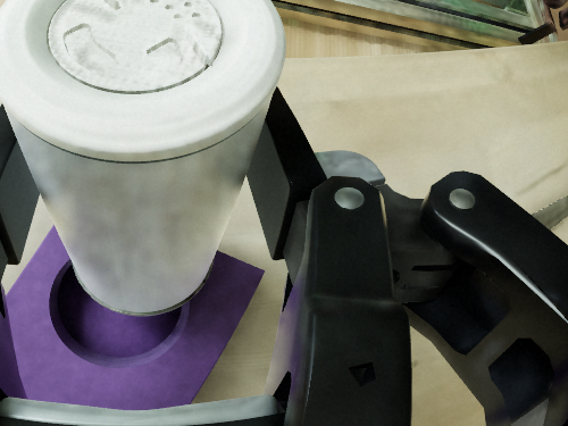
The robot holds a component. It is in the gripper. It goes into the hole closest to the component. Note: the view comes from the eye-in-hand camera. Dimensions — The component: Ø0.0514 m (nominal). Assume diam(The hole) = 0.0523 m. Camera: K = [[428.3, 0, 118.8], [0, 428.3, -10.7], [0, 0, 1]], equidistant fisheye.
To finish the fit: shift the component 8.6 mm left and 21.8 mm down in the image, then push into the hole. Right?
No. Swing the component's back end 3° right and 17° down in the image, pivoting on its leading end. Then make that move, and push it straight in.
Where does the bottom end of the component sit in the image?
(142, 250)
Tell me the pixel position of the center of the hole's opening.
(119, 305)
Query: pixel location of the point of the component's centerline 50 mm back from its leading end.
(141, 189)
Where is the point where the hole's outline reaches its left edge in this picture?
(49, 302)
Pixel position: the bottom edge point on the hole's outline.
(119, 368)
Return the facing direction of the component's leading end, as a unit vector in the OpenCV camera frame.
[0.05, 0.81, 0.58]
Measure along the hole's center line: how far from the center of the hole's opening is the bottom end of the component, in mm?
Can't tell exactly from nearly end-on: about 1 to 19 mm. A side view would settle it.
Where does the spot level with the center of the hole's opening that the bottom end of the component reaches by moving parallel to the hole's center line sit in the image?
(141, 251)
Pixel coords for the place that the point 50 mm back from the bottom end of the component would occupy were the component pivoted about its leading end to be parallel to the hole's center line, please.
(151, 242)
